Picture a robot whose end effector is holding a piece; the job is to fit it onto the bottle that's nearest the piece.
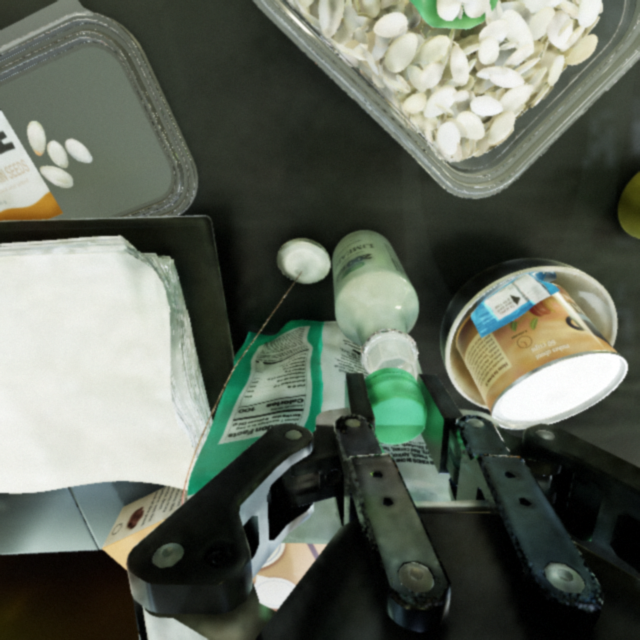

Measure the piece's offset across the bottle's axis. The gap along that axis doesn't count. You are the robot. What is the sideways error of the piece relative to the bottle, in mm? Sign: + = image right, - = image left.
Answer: -4.2 mm

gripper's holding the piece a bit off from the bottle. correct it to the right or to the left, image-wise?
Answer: to the right

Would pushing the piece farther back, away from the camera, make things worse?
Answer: Yes

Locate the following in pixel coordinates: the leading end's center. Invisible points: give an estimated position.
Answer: x=388, y=392

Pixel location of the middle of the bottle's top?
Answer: x=394, y=375

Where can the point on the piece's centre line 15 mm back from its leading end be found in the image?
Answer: x=394, y=416

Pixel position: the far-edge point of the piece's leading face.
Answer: x=394, y=414

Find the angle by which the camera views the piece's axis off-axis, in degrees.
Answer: 39°

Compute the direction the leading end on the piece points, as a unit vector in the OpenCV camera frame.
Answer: [-0.01, -0.47, 0.88]

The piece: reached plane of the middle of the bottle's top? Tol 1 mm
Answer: no

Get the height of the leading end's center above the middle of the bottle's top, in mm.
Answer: 7.0 mm

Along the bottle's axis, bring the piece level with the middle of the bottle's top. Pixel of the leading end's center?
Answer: x=386, y=382
